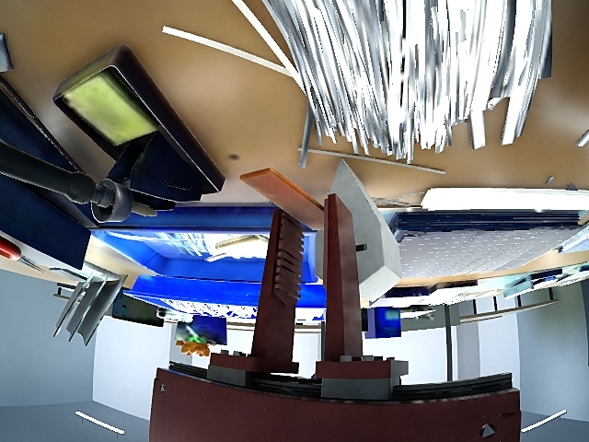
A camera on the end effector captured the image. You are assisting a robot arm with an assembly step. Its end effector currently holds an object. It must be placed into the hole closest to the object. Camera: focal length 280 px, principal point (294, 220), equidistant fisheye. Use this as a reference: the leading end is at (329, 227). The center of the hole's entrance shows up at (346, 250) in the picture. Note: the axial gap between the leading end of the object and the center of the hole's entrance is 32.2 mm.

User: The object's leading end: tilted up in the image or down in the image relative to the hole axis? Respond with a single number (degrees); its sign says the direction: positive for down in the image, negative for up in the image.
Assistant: 0

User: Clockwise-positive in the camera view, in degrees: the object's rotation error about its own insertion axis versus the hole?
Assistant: 9°

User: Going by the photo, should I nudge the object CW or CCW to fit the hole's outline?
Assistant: Nudge it 9° CCW.

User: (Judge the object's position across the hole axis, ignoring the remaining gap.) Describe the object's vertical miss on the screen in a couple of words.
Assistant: Too far up

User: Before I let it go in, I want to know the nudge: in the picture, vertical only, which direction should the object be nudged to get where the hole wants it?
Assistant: Down

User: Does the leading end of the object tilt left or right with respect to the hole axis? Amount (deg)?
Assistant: 0 degrees

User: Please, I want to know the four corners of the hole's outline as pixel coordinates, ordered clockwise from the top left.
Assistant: (330, 250), (363, 244), (364, 250), (330, 256)

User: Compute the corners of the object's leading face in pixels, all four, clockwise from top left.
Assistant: (313, 226), (348, 224), (347, 228), (312, 230)

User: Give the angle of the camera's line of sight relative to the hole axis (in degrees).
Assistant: 29

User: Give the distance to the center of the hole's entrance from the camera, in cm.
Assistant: 18.8 cm

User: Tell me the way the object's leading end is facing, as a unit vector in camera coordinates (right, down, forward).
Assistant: [0.56, 0.35, 0.75]

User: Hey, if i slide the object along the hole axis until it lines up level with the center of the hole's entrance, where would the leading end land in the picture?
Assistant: (351, 243)

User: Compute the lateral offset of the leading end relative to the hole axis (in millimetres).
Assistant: 5
